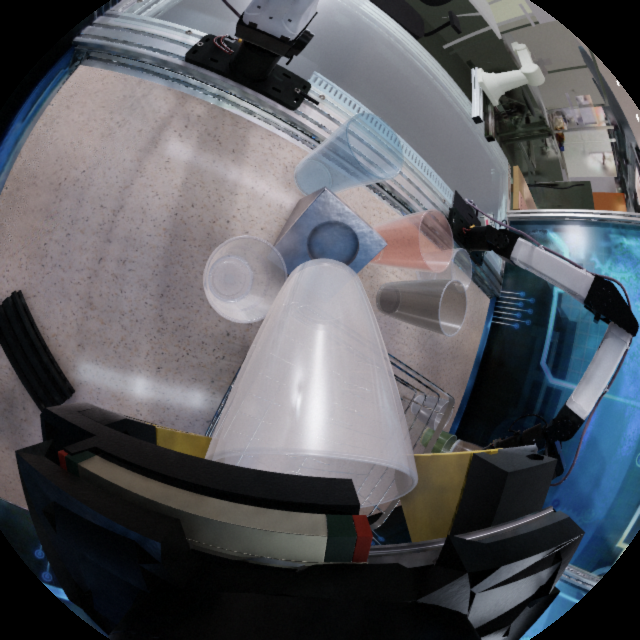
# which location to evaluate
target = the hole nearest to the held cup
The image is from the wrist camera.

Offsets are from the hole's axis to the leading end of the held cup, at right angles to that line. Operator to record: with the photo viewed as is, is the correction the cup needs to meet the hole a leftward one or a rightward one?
Rightward
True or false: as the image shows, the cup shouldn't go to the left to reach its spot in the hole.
True
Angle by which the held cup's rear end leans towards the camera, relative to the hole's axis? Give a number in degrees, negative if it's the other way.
-4
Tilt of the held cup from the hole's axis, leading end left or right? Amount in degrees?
1° right
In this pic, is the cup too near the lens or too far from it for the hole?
Too near
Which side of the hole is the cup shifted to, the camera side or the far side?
The camera side, 6 mm.
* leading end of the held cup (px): [323, 293]
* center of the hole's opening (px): [332, 246]
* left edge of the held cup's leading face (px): [285, 292]
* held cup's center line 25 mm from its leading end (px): [322, 313]
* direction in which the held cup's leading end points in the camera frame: [0.05, -0.62, 0.78]
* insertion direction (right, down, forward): [0.04, -0.57, 0.82]
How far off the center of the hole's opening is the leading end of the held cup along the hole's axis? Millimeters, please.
Can't tell exactly at this size: roughly 109 to 142 mm. A closer look would settle it.
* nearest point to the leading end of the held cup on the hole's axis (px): [333, 300]
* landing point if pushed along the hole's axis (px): [326, 241]
